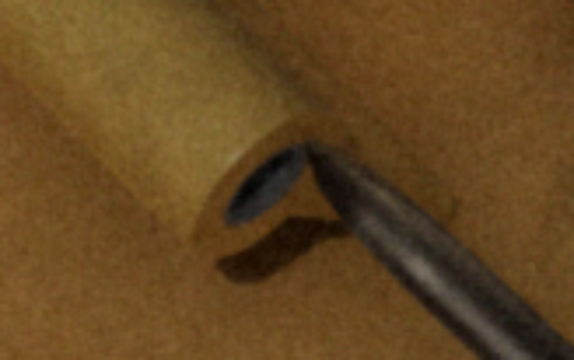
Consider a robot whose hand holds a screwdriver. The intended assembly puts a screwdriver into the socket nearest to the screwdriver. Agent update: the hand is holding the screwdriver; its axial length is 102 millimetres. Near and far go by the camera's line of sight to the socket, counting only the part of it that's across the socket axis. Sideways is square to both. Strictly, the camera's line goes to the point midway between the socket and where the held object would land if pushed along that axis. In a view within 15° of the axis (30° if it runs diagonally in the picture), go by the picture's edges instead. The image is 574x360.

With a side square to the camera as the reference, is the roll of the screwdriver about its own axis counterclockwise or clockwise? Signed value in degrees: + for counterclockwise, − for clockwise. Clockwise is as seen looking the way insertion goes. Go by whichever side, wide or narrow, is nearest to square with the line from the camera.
+16
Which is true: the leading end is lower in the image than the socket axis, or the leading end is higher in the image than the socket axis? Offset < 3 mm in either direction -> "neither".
higher
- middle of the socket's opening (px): (265, 185)
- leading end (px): (307, 141)
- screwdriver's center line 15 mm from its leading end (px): (430, 265)
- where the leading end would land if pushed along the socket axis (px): (305, 139)
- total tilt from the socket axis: 1°
